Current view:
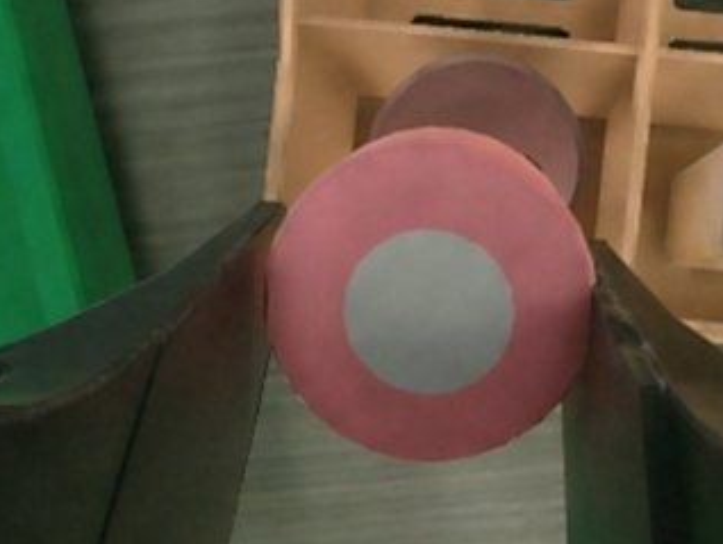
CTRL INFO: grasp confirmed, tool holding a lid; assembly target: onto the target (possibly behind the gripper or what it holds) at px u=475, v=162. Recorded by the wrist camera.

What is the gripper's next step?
Tilt the lid's tail end 2° left and 13° up in the image, pivoting on its leading end. Shift the lid 0.4 cm right and 2.1 cm up in the image. Then slide it straight on.
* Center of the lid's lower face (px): (437, 272)
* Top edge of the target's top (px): (475, 51)
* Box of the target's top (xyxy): [366, 53, 585, 272]
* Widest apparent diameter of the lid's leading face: 288 px
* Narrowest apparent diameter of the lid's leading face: 278 px
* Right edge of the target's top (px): (586, 162)
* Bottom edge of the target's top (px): (475, 274)
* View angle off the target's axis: 8°
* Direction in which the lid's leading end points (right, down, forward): [-0.01, -0.21, 0.98]
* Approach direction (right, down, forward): [0.03, 0.01, 1.00]
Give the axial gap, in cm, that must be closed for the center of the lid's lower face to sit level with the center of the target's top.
Unclear from nearly end-on: roughly 2.2 to 4 cm. A side view would help.
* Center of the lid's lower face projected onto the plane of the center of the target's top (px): (451, 273)
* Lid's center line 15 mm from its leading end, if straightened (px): (428, 271)
